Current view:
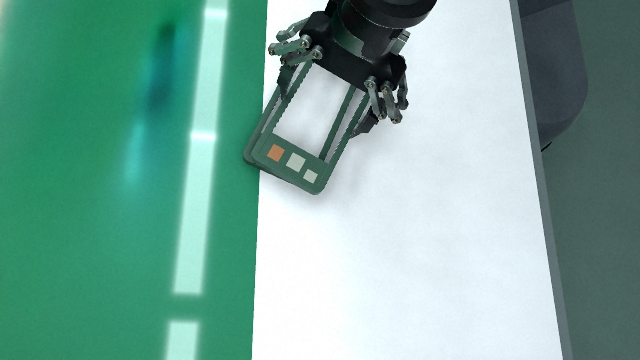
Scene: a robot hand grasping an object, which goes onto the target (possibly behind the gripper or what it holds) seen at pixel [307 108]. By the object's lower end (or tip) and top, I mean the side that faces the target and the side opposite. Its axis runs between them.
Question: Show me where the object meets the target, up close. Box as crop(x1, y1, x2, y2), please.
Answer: crop(130, 20, 430, 320)
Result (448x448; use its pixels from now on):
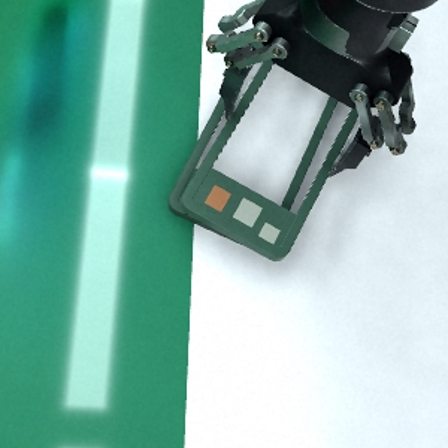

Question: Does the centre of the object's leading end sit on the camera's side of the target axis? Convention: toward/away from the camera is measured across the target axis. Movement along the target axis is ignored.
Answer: Yes

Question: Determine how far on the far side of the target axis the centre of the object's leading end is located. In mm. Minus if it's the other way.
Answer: -9.3

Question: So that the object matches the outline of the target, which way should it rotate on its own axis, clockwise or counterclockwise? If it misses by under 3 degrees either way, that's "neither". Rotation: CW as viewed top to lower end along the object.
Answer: Counterclockwise

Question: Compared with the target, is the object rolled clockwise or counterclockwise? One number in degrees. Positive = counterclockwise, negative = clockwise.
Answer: -3.7

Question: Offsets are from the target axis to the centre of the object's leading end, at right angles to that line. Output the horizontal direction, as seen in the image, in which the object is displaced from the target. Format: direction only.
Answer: right

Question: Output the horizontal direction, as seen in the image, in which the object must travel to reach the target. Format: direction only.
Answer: left
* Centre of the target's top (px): (264, 131)
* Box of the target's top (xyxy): [163, 22, 353, 253]
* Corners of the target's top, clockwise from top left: (258, 22), (353, 66), (271, 253), (163, 205)
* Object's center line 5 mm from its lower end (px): (284, 137)
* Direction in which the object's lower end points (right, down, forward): [-0.26, 0.37, 0.89]
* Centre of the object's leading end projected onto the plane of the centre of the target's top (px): (278, 149)
